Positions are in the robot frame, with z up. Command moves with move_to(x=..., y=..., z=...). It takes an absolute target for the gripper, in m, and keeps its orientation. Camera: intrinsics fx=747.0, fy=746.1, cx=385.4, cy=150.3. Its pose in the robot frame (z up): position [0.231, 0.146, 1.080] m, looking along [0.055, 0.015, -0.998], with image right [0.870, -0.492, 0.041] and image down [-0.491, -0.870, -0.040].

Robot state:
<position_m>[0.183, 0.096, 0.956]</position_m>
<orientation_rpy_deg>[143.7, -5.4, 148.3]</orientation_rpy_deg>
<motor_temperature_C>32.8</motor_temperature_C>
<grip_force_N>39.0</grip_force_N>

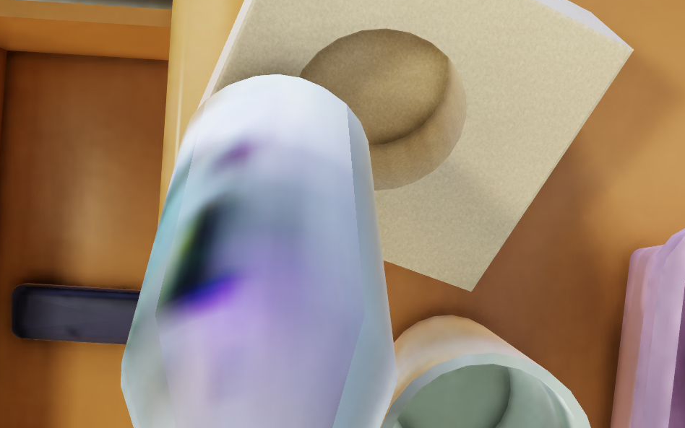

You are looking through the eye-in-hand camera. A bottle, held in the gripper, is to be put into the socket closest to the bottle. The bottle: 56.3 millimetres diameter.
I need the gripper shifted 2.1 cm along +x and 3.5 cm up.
move_to(x=0.204, y=0.096, z=0.991)
